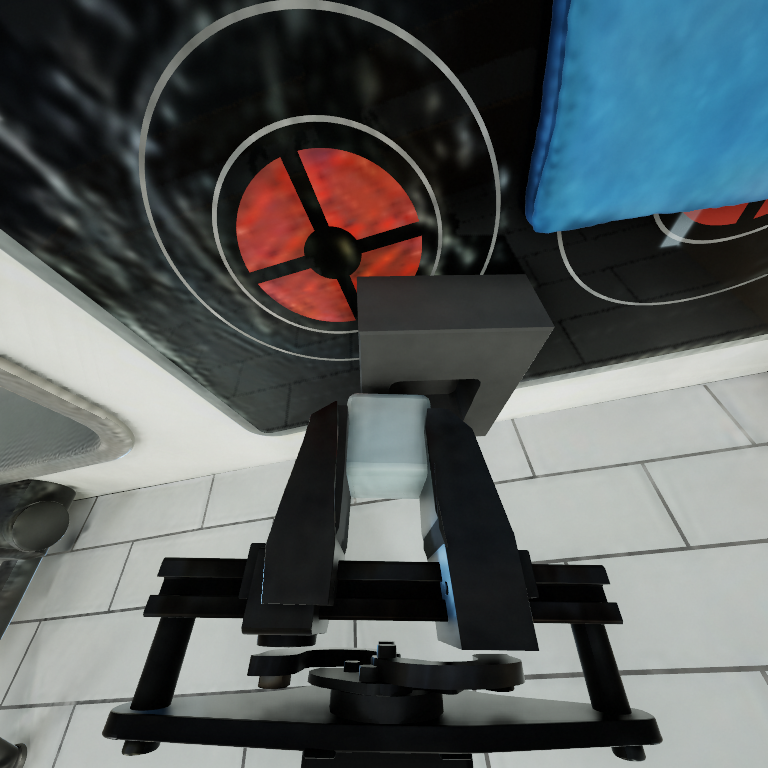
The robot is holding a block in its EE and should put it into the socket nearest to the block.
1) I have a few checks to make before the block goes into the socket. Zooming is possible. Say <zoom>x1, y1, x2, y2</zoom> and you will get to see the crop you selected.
<zoom>210, 270, 520, 580</zoom>
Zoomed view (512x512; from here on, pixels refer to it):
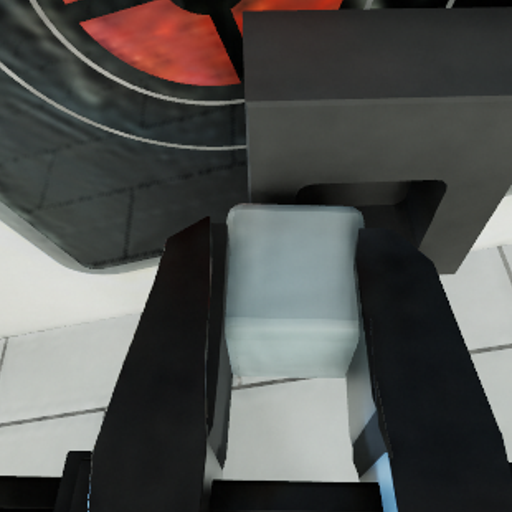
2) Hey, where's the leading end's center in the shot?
[293, 234]
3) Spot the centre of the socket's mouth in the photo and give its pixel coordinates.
[363, 224]
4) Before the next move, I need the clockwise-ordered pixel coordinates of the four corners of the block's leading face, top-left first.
[228, 198], [363, 202], [346, 264], [235, 262]
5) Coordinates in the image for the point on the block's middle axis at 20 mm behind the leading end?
[293, 333]
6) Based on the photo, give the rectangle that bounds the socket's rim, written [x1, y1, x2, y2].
[290, 179, 451, 260]
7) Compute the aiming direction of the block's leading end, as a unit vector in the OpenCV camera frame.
[0.01, -0.81, 0.58]
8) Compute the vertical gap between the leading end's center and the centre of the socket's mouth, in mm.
5.2 mm
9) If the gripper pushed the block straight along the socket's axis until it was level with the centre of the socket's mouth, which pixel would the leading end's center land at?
[291, 213]
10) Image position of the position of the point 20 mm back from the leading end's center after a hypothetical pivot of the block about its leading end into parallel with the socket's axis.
[302, 332]
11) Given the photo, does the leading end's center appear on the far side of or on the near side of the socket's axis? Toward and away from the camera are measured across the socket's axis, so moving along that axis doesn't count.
near side
